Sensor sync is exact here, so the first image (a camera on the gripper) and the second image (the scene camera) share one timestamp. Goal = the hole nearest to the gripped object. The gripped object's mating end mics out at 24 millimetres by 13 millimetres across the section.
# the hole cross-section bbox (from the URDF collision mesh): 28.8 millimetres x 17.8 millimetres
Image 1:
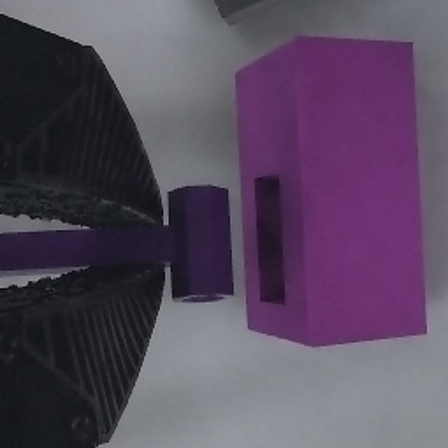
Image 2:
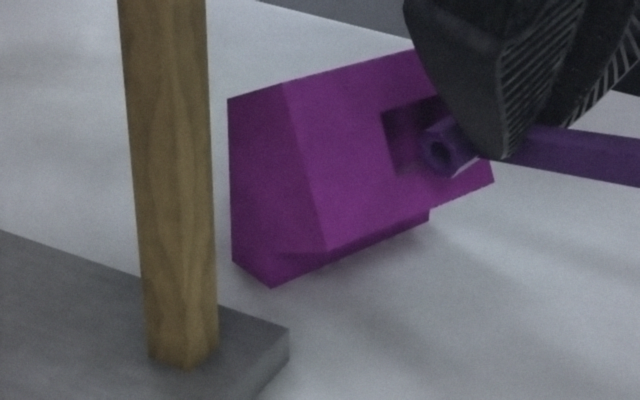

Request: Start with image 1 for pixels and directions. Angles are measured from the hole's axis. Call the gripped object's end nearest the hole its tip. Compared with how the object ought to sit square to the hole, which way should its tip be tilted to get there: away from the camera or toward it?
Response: Away from the camera

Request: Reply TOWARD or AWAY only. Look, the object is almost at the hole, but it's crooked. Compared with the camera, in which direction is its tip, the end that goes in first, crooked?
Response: TOWARD

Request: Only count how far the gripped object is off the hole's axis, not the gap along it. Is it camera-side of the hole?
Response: No.

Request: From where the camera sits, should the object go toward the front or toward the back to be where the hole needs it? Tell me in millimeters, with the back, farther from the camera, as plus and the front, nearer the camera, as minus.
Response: -1 mm
